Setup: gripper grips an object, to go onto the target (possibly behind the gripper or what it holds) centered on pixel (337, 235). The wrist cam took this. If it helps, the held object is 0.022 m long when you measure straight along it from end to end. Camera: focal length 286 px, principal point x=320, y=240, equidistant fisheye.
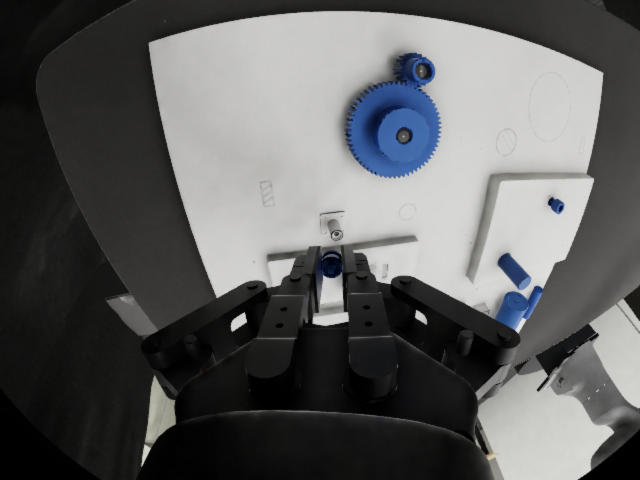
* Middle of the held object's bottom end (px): x=332, y=261
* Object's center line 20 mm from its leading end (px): x=330, y=270
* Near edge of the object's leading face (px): x=329, y=250
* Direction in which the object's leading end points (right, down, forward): [0.07, -0.18, 0.98]
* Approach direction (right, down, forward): [-0.13, -0.54, 0.83]
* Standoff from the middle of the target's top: 21.1 mm
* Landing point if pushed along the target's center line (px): x=326, y=241
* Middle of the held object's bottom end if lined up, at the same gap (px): x=343, y=254

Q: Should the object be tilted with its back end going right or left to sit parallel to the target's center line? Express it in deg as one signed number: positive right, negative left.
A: 5

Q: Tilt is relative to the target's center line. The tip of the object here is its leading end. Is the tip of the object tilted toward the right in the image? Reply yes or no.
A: yes

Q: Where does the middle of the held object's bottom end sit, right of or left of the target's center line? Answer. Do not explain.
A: Left

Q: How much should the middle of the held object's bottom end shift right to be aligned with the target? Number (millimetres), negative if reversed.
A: 7.7

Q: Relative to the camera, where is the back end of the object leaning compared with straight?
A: Toward the camera

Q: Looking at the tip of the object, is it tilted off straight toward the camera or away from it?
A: Away

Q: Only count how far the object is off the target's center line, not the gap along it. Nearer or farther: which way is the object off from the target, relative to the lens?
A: Farther

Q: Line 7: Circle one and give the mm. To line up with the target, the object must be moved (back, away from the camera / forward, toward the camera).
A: Forward, toward the camera, 2.3 mm
